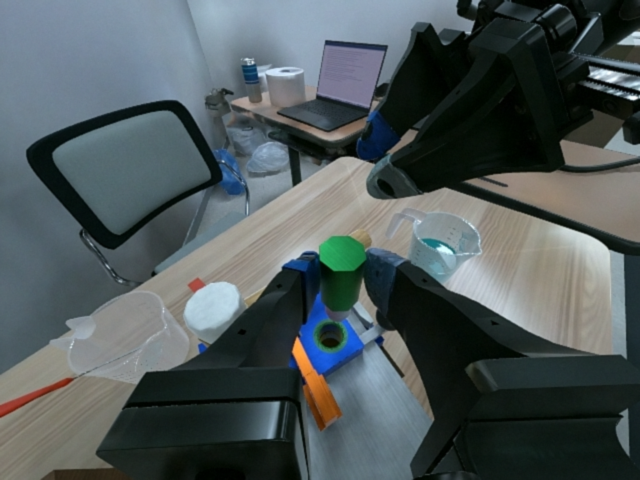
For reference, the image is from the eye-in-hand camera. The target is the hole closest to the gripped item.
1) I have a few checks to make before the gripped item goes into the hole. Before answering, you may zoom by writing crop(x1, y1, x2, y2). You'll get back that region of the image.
crop(260, 220, 410, 370)
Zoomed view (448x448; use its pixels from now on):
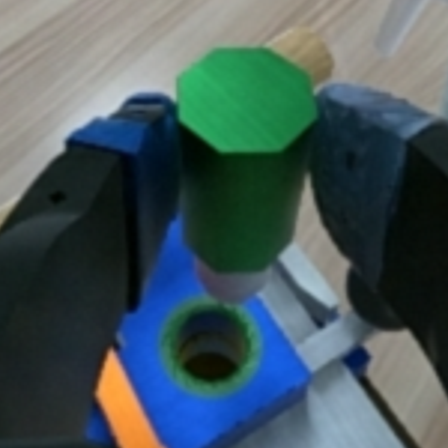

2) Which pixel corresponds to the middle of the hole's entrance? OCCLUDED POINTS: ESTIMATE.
(210, 343)

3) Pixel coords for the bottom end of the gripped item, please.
(231, 274)

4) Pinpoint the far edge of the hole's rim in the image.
(211, 306)

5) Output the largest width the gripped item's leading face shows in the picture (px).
67 px

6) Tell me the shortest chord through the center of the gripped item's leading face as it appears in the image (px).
62 px

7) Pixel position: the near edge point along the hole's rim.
(208, 383)

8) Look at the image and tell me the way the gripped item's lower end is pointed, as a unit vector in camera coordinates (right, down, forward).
[0.02, 0.68, 0.73]

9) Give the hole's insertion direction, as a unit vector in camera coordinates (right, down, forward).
[0.03, 0.69, 0.72]

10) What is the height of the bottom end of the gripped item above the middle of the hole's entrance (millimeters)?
33.1 mm

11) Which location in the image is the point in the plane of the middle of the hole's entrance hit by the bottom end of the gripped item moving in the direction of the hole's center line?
(228, 334)

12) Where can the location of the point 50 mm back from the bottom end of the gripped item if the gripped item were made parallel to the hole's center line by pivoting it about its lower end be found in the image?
(237, 141)

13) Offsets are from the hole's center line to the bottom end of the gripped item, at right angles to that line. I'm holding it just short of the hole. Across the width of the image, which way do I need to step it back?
To the left.

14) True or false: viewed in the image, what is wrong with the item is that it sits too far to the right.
True

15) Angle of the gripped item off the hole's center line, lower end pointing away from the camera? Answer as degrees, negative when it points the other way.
1.0

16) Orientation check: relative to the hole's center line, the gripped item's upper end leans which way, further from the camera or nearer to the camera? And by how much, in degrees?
Nearer, 1.0°

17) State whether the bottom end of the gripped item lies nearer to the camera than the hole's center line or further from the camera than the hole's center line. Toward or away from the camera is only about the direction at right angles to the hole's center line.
Further

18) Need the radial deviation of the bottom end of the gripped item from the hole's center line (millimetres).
5.5 mm
